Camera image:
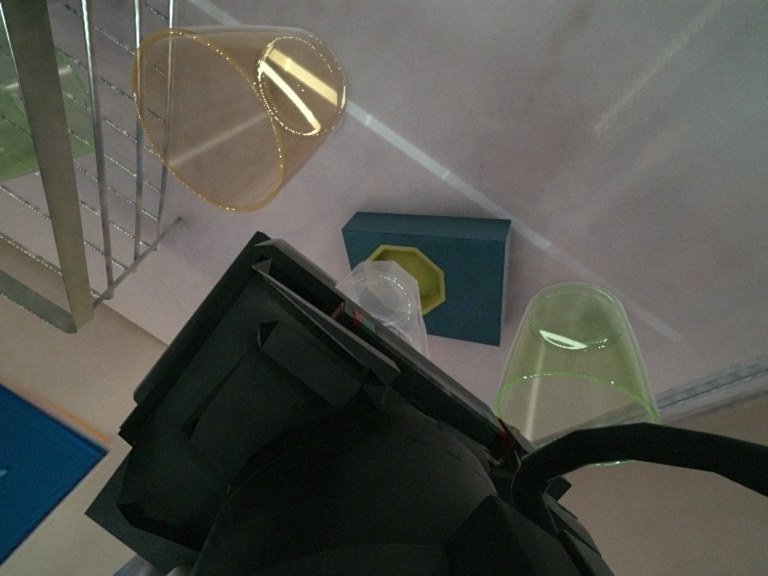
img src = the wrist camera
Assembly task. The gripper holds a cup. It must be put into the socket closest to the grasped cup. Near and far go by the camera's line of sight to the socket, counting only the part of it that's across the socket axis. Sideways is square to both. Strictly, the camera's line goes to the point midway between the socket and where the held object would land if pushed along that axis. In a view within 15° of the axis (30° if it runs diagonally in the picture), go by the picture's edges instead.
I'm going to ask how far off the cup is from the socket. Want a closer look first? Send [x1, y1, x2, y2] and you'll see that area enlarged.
[310, 170, 500, 360]
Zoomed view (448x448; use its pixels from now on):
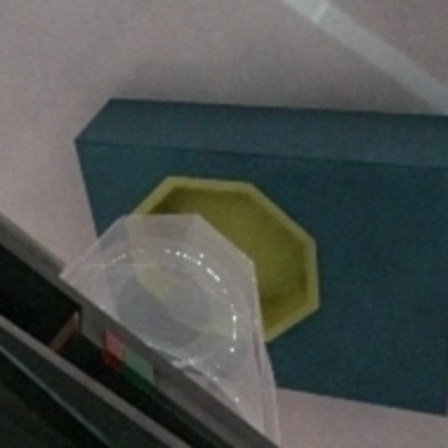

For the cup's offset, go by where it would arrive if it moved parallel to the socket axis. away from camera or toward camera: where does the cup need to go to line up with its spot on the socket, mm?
away from camera, 6 mm

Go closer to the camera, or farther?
Farther.

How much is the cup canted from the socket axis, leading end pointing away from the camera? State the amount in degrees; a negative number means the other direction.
19

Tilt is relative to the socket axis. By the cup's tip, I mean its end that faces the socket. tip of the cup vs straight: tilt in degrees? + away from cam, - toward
+19°

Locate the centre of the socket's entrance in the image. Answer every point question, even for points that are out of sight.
[220, 263]

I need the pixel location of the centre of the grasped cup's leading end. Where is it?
[168, 295]

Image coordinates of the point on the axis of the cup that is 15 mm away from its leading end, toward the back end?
[158, 324]

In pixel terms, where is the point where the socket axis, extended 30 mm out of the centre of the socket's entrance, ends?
[181, 334]

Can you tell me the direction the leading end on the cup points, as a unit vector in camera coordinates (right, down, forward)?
[0.15, -0.43, 0.89]

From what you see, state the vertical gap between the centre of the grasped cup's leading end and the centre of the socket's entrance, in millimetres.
26

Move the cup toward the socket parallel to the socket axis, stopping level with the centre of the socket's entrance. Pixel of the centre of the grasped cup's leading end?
[203, 235]

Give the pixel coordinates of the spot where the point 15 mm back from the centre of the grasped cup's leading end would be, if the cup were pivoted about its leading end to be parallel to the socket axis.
[144, 334]
